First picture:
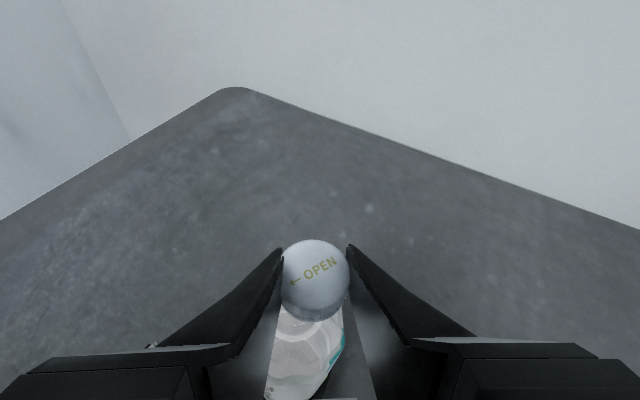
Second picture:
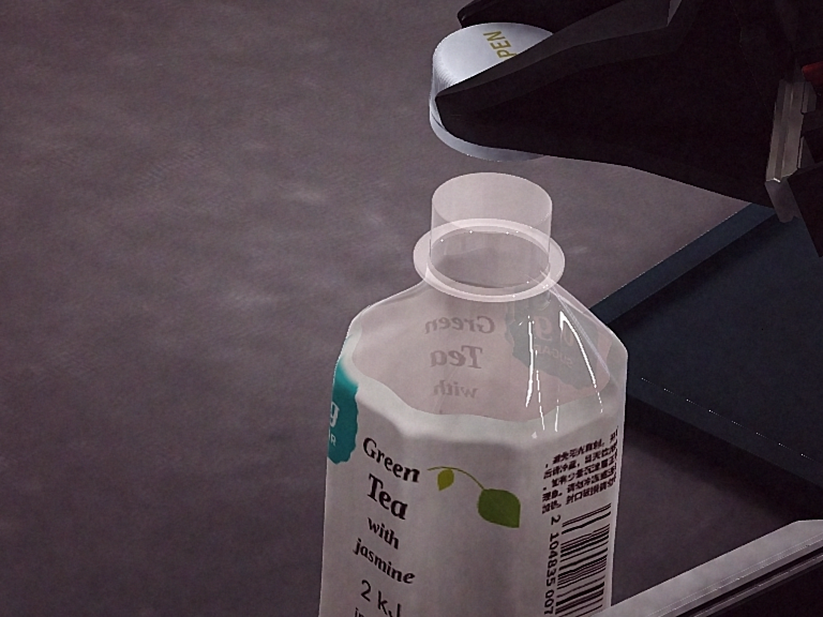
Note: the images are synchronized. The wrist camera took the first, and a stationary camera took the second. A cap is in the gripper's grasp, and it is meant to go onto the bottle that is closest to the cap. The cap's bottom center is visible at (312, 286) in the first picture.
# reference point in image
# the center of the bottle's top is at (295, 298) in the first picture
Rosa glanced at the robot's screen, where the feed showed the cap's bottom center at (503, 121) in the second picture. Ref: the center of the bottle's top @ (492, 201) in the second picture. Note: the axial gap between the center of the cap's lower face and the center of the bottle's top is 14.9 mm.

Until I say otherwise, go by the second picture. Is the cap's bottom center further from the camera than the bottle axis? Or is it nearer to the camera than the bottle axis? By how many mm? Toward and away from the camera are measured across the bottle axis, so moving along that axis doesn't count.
6.9 mm further
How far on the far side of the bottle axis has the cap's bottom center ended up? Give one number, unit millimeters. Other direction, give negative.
+6.9
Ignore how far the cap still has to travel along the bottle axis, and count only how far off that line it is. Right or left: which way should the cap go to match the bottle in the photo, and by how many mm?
Left, 1.2 mm
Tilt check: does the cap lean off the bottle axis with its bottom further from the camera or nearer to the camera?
further
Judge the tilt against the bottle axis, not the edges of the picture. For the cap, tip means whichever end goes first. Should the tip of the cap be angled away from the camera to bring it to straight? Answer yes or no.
no
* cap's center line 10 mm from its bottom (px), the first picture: (312, 276)
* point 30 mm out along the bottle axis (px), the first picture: (296, 269)
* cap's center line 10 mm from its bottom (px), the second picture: (506, 79)
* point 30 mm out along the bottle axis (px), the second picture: (500, 71)
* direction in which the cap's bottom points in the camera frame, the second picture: [-0.04, 0.81, 0.59]
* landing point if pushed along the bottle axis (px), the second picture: (499, 184)
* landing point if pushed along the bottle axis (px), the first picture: (310, 299)
